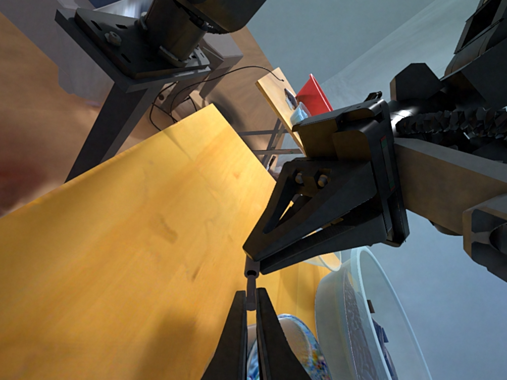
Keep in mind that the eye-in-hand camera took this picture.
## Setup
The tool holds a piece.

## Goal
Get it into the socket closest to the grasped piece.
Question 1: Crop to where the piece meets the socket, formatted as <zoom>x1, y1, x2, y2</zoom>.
<zoom>220, 240, 320, 340</zoom>
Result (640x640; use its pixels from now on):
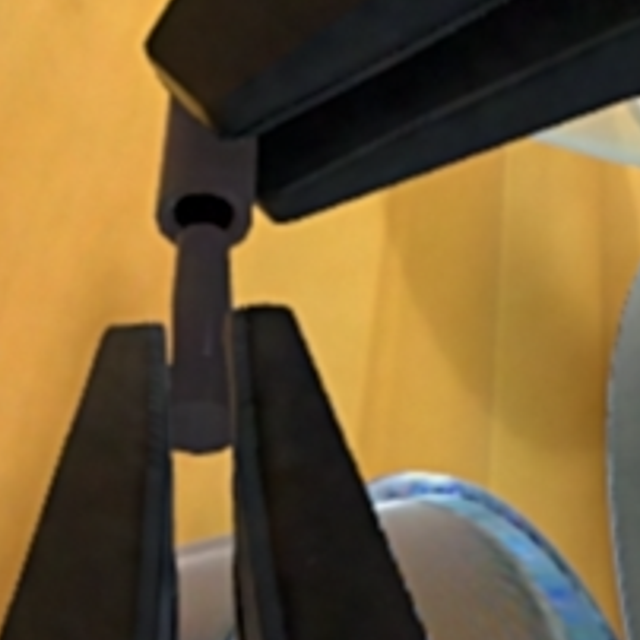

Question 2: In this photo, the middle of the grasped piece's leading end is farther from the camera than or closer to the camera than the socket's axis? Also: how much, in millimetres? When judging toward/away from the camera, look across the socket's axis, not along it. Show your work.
Leading end at [203, 242], socket at [203, 219]
Gap along the axis ≈ 1.1 mm
Pushed straight in, it lands at [204, 232]
Its miss has a component of 12.8 px farther from the camera
Scale that way ≈ 8.37 px/mm
Offset = 12.8 / 8.37 = 1.5 mm
Final answer: 1.5 mm farther

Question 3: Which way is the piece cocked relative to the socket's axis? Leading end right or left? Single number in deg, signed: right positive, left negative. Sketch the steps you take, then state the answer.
Leading end at [203, 242]
10 mm back along its center line: [200, 352]
If it were straight, that would be at [192, 349]
The difference has a component of 8.9 px right
At about 12.81 px/mm, that's 8.9 / 12.81 = 0.7 mm
Its rear end leans asin(0.7 / 10) = 4° that way, so its leading end points left
Final answer: -4

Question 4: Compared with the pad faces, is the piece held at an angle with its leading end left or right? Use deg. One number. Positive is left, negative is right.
-3
